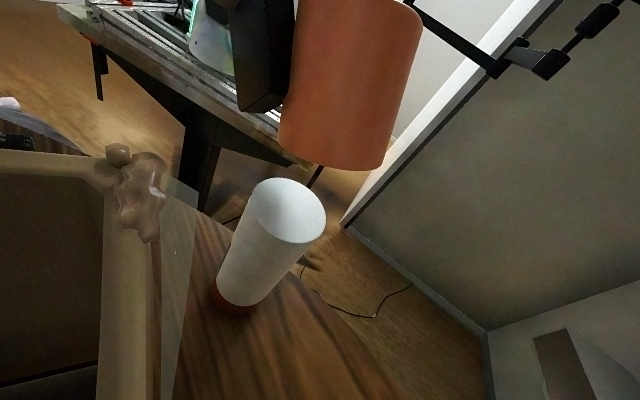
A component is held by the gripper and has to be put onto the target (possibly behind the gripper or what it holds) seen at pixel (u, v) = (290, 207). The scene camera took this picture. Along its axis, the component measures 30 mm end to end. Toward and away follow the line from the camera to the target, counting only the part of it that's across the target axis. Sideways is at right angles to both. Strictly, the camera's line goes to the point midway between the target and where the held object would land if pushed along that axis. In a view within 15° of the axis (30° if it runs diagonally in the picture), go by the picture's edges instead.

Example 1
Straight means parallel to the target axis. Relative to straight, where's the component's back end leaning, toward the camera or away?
It's leaning away from the camera.
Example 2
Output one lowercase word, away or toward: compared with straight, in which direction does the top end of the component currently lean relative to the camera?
away
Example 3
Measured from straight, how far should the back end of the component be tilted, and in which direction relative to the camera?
13°, toward the camera
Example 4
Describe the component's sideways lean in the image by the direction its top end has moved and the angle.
Left, 19°
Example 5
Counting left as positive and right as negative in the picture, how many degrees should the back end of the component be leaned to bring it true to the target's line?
-19°
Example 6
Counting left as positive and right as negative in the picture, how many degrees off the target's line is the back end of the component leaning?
19°
